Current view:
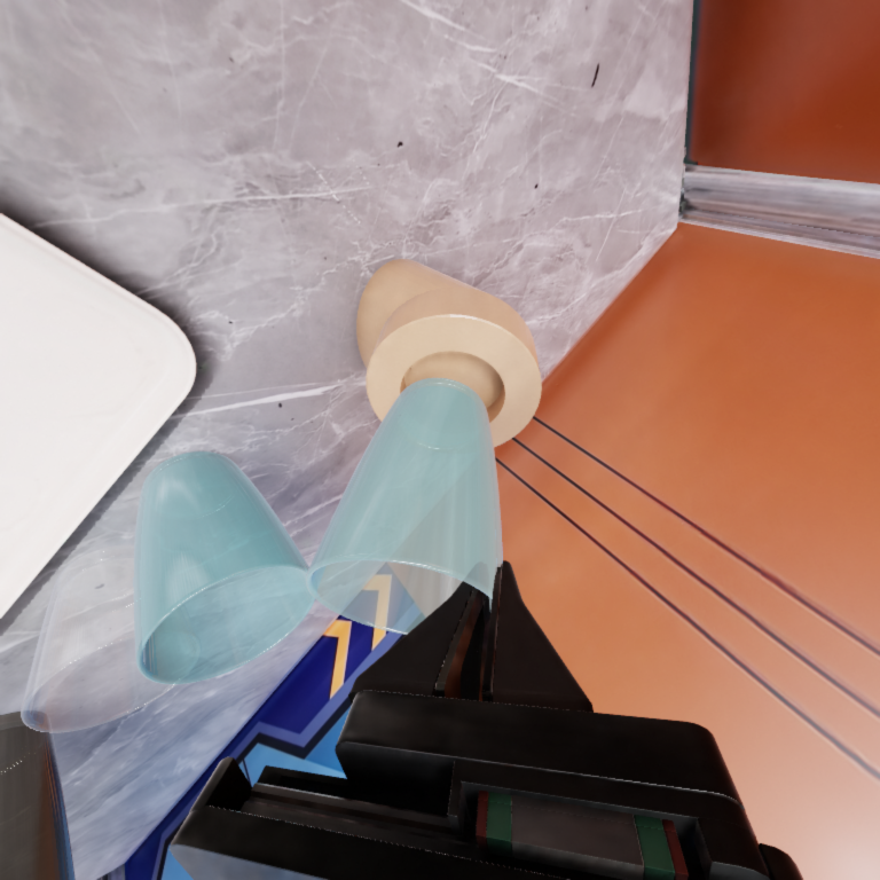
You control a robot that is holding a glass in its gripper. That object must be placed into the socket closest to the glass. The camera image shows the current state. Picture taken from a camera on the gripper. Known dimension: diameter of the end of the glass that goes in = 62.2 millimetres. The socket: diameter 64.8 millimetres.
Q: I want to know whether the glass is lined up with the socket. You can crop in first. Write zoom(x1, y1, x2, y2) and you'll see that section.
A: zoom(270, 330, 680, 740)
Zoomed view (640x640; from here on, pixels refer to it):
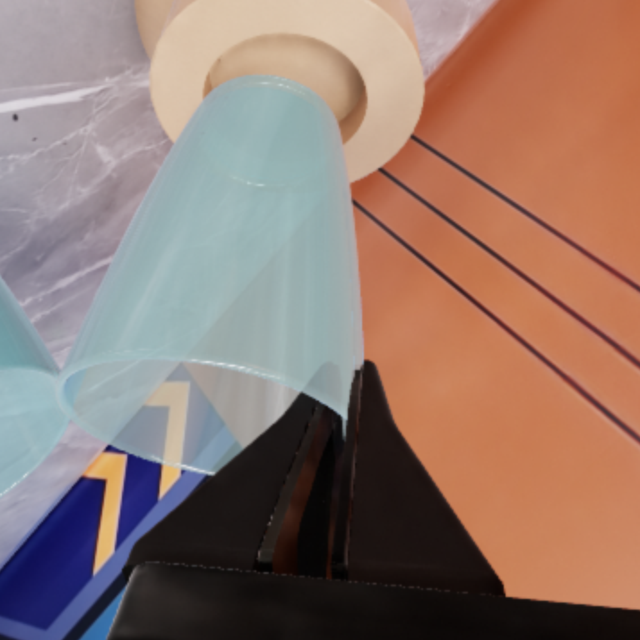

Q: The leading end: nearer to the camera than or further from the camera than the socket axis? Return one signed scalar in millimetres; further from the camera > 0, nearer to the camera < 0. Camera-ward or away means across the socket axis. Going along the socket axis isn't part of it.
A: 6.8

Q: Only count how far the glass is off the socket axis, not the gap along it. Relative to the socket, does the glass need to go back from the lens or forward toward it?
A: Forward toward the lens, 6.8 mm.

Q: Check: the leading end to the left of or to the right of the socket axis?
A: left

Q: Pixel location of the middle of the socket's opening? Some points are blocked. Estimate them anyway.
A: (284, 104)

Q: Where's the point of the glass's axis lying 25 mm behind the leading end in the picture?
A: (258, 177)

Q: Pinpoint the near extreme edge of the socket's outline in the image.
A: (292, 33)

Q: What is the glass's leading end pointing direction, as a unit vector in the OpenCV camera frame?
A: [0.14, -0.72, 0.68]

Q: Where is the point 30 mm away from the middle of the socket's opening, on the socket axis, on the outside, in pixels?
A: (279, 157)

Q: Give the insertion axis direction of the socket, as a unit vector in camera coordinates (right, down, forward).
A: [0.08, -0.72, 0.69]

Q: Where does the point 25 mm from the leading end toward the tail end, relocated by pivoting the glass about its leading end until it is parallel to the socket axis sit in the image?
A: (262, 177)

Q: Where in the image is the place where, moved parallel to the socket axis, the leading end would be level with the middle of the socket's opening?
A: (269, 115)
